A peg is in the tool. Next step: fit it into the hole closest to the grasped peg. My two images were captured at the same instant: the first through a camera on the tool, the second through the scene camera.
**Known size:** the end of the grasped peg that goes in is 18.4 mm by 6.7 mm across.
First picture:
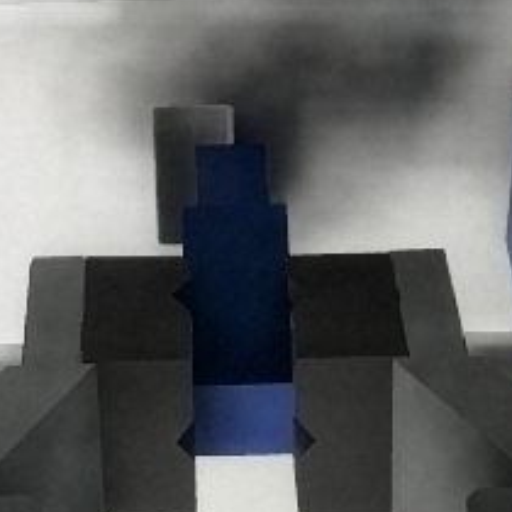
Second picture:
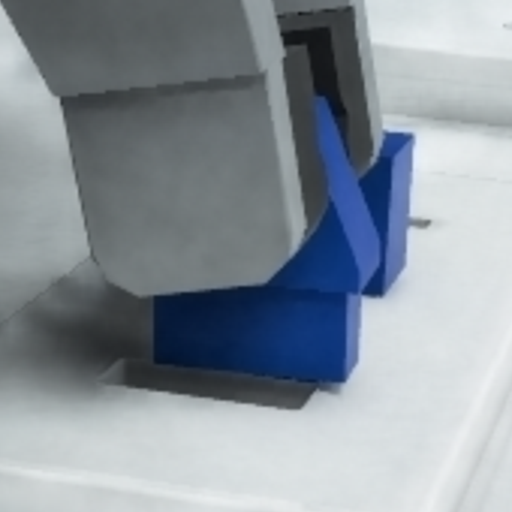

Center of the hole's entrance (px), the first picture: (194, 177)
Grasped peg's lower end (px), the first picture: (233, 211)
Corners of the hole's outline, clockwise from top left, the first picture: (152, 107), (231, 105), (234, 243), (159, 245)
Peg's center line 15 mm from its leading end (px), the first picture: (239, 330)
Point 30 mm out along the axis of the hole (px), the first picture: (207, 434)
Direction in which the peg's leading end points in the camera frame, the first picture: [0.02, -0.56, 0.82]
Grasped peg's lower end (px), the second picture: (257, 361)
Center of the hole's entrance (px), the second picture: (208, 382)
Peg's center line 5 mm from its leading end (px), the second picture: (258, 311)
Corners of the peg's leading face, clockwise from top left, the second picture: (173, 340), (359, 359), (344, 383), (153, 363)
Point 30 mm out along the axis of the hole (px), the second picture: (222, 66)
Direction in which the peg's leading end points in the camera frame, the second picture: [-0.04, 0.95, 0.30]
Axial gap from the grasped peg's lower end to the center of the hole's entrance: 1 mm
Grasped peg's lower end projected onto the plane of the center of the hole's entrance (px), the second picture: (256, 374)
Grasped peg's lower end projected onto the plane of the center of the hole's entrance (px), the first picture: (232, 201)

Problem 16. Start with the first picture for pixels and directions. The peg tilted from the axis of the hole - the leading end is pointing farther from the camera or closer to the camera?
Farther

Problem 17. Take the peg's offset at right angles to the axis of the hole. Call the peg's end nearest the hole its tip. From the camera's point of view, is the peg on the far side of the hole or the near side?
The far side

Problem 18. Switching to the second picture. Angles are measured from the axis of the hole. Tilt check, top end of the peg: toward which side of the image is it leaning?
Left

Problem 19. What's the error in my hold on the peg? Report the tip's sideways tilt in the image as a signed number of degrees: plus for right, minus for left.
2°
